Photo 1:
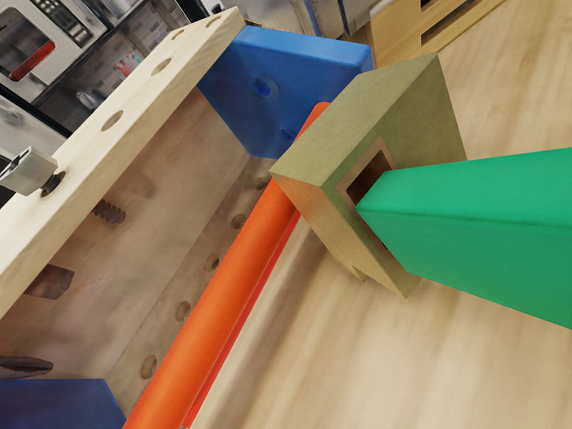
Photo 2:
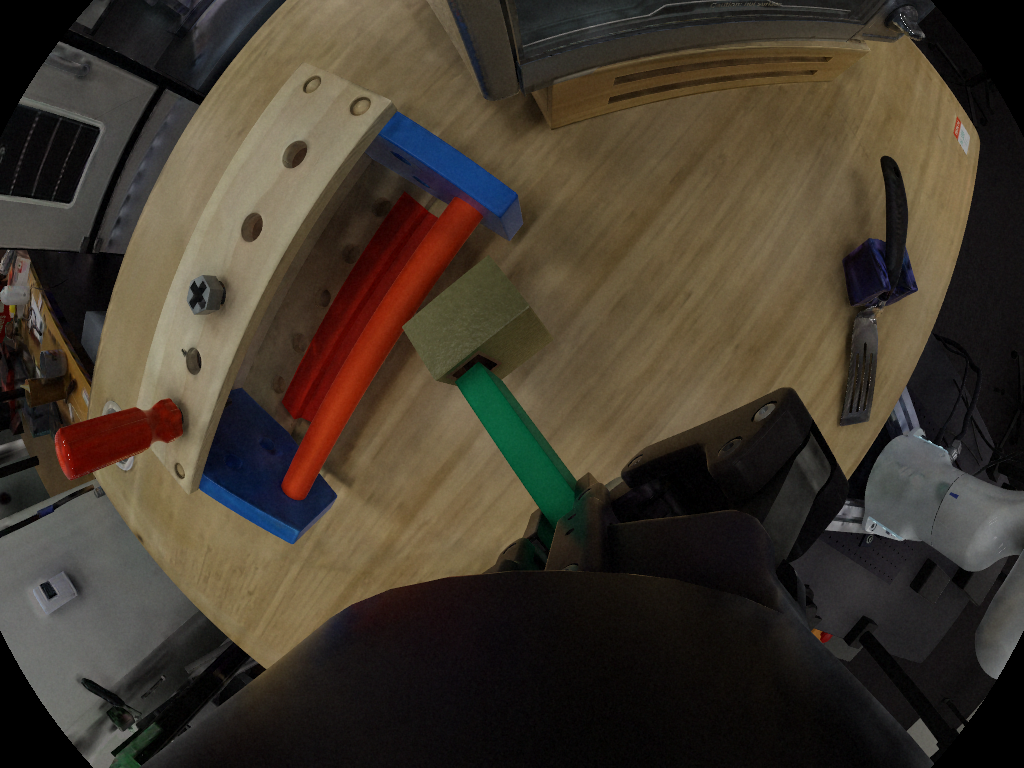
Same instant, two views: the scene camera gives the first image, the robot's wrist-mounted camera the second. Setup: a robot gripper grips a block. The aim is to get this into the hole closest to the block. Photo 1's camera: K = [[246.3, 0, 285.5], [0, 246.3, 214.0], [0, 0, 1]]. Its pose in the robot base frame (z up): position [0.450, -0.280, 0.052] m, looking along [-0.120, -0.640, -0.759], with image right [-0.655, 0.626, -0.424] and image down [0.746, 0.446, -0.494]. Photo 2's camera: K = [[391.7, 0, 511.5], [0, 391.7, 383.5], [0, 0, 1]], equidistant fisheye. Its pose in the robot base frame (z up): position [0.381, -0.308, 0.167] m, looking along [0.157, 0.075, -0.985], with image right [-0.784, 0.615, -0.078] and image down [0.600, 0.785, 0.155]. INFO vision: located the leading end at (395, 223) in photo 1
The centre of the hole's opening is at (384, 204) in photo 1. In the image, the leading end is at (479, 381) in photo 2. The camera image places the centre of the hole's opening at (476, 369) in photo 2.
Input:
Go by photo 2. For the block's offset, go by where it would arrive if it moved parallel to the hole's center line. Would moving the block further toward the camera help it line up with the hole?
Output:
Yes
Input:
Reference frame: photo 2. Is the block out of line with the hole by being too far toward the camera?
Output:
No
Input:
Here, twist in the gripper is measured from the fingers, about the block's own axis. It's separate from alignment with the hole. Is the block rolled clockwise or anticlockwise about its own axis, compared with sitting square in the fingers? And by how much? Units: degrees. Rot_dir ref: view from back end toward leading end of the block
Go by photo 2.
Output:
1° clockwise
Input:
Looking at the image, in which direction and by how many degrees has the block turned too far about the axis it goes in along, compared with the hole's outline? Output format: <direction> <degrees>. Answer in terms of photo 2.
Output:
clockwise 2
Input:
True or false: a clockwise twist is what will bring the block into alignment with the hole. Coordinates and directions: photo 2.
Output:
False
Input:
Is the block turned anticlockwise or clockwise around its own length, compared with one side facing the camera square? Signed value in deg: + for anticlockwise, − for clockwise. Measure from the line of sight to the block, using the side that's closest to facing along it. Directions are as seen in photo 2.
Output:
10
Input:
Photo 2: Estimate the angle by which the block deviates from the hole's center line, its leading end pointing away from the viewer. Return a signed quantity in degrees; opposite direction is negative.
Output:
14
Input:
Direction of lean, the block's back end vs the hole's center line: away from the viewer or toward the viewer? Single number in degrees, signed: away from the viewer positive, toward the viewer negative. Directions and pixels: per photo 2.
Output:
-14
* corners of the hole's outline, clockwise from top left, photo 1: (381, 148), (415, 214), (386, 250), (345, 190)
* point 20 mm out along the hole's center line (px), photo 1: (452, 223)
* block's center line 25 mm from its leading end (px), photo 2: (506, 419)
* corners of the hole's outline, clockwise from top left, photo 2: (451, 375), (478, 354), (497, 364), (474, 382)
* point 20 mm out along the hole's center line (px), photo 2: (499, 403)
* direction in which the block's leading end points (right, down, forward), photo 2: [-0.53, -0.71, 0.46]
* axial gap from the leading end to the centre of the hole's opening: 4.2 mm
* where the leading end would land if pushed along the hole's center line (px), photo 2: (474, 374)
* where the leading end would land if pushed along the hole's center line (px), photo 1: (384, 219)
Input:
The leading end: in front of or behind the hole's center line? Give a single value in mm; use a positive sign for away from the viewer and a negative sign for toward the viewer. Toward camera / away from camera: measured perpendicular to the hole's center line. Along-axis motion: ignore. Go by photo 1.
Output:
2.7
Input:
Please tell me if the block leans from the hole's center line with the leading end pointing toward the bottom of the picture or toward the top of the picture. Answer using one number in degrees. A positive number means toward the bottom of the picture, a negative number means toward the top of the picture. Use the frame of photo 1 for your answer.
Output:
9
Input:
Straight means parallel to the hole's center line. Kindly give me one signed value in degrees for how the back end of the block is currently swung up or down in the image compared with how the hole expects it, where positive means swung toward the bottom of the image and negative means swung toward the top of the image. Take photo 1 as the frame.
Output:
-9°
